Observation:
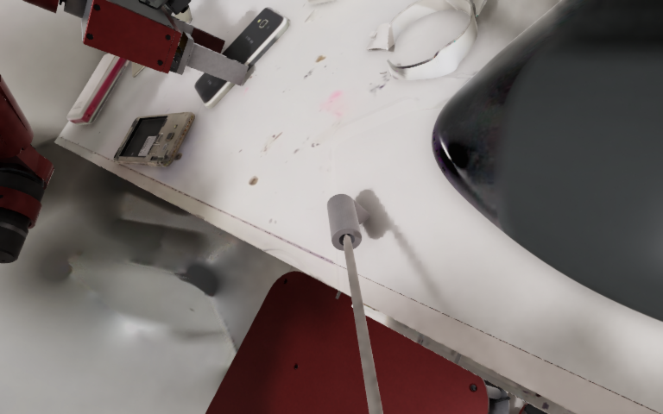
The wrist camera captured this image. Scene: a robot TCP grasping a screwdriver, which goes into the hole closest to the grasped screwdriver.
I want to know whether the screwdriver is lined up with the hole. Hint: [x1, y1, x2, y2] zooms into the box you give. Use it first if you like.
[300, 180, 400, 280]
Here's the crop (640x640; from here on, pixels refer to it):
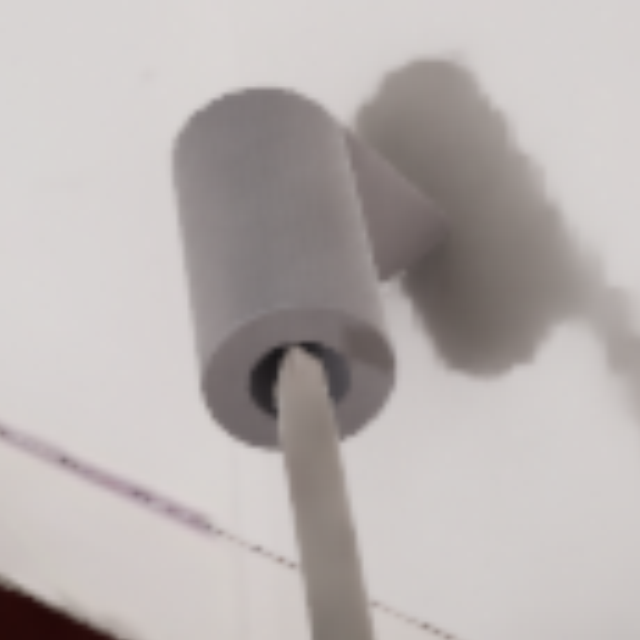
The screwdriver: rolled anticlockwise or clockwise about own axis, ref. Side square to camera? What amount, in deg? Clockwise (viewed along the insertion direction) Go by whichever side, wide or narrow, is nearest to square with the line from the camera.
Hard to tell from this view: probably between 43° clockwise and 10° clockwise. I'd look again from closer, or from another side.
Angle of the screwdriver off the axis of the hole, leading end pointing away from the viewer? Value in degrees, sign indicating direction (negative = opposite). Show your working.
Leading end at (293, 348)
30 mm back along its center line: (333, 582)
If it were straight, that would be at (339, 593)
The difference has a component of 11.1 px toward the viewer
At about 8.76 px/mm, that's 11.1 / 8.76 = 1.3 mm
Its rear end leans asin(1.3 / 30) = 2° that way, so its leading end points away from the viewer
So: 2
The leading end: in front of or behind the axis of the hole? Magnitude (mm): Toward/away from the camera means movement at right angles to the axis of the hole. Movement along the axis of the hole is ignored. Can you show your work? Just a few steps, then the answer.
Leading end at (293, 348), hole at (299, 381)
Gap along the axis ≈ 5.8 mm
Pushed straight in, it lands at (286, 307)
Its miss has a component of 75.2 px toward the viewer
Scale that way ≈ 8.17 px/mm
Offset = 75.2 / 8.17 = 9.2 mm
So: In front, 9.2 mm
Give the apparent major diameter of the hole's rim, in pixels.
103 px
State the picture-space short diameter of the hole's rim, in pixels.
76 px
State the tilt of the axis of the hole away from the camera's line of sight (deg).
42°
